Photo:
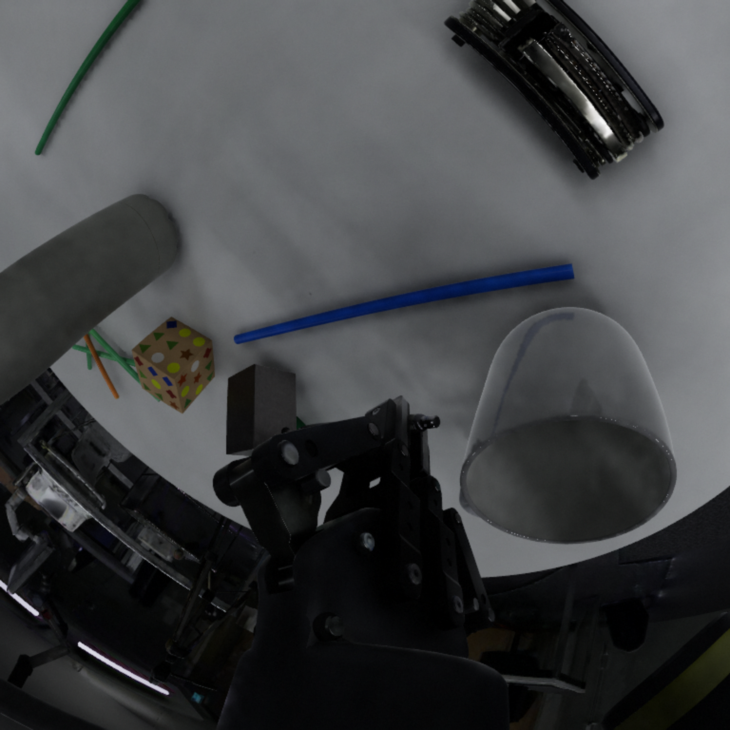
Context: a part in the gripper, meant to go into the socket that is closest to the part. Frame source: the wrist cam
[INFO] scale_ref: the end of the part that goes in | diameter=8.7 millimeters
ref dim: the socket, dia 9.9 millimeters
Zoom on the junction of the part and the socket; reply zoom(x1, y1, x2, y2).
zoom(240, 380, 340, 480)
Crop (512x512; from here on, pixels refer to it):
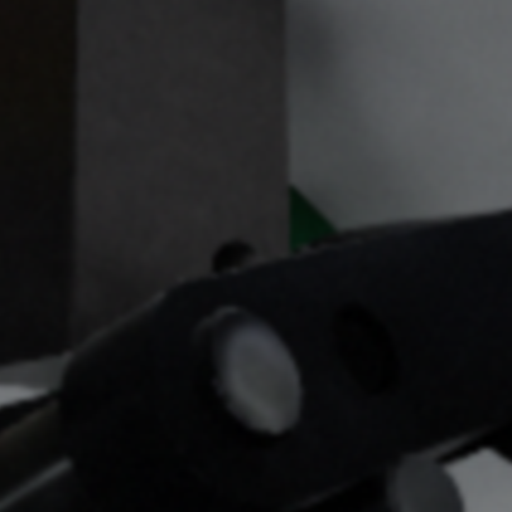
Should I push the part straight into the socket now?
Not yet. Tilt the part's tail end 5° toward the top of the picture and 13° further from the camera, pivoting on its leading end. Move the part 2.0 mm nearer to the camera. Then slide it straight in.
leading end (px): [301, 257]
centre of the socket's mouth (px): [239, 273]
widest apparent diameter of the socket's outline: 67 px
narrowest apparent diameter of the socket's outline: 53 px
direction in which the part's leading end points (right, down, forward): [-0.59, 0.17, 0.79]
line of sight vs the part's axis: 26°
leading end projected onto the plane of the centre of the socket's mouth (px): [249, 270]
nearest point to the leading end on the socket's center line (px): [290, 261]
